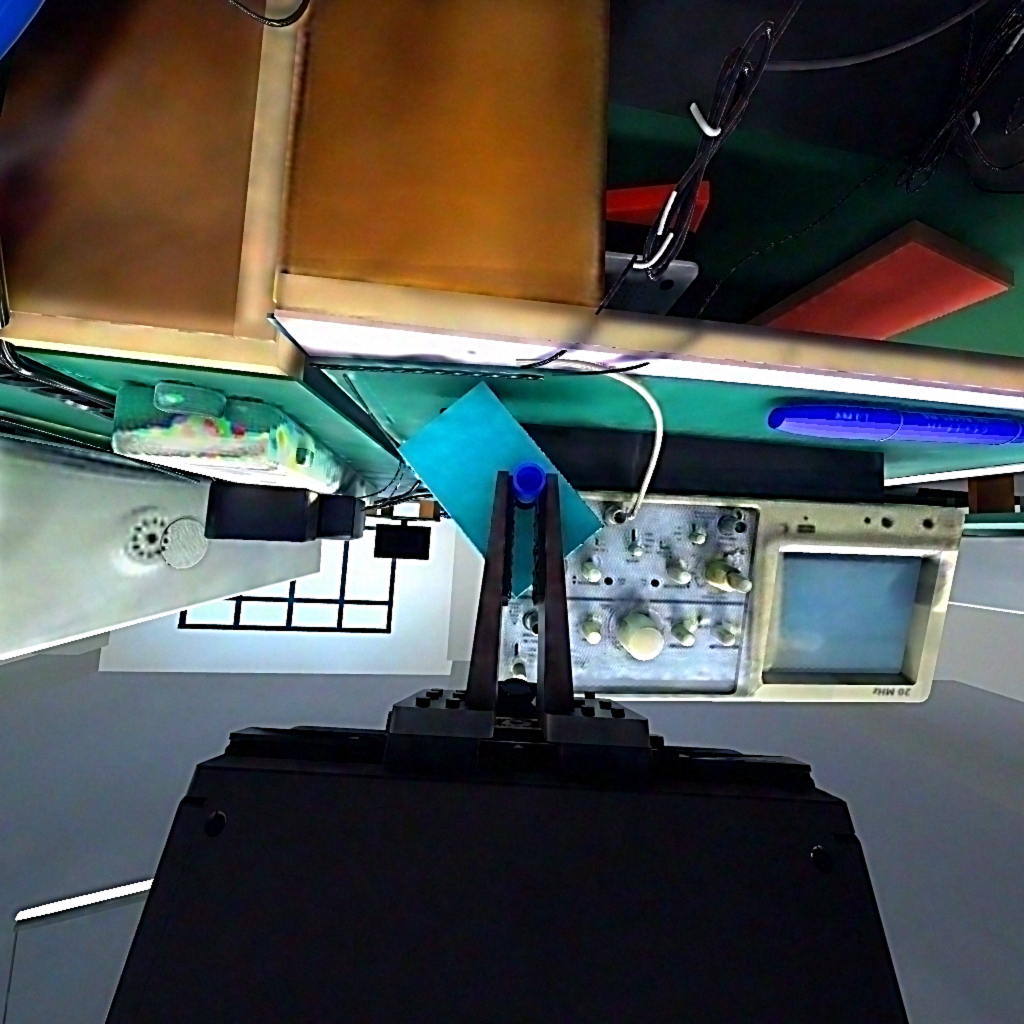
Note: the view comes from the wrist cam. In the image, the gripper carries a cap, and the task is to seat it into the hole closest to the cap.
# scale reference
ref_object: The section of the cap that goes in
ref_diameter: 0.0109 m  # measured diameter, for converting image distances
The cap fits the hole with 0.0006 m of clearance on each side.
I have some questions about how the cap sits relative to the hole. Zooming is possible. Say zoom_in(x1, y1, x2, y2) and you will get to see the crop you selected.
zoom_in(480, 440, 580, 540)
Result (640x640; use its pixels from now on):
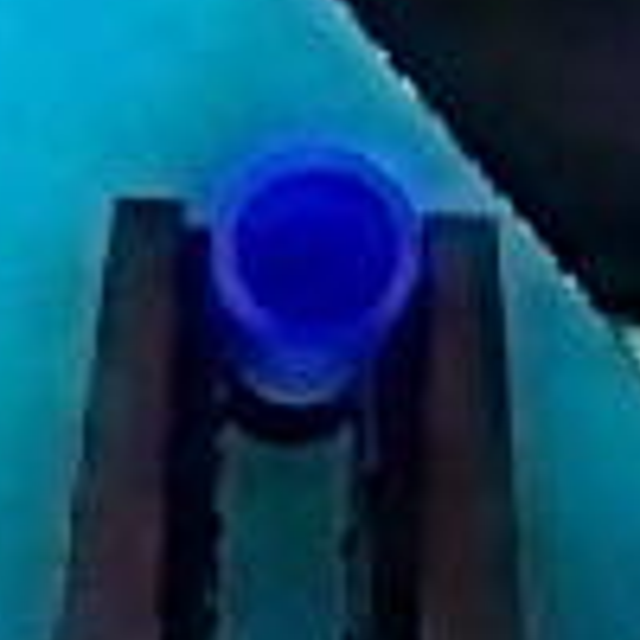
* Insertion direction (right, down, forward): [0.01, 0.06, 1.00]
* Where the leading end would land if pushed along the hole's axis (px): (290, 364)
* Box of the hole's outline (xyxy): [206, 281, 372, 445]
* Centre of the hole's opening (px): (289, 363)
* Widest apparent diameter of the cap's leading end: 142 px
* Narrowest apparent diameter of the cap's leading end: 136 px
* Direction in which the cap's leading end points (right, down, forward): [0.01, 0.13, 0.99]
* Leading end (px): (297, 339)

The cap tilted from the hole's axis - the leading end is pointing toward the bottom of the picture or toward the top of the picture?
Down

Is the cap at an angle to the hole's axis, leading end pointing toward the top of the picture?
No
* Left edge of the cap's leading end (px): (225, 339)
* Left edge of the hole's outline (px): (204, 363)

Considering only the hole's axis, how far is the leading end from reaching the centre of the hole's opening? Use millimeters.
Unclear from nearly end-on: roughly 4 to 20 mm. A side view would settle it.
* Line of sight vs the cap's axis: 11 degrees
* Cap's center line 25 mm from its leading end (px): (315, 252)
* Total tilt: 4 degrees
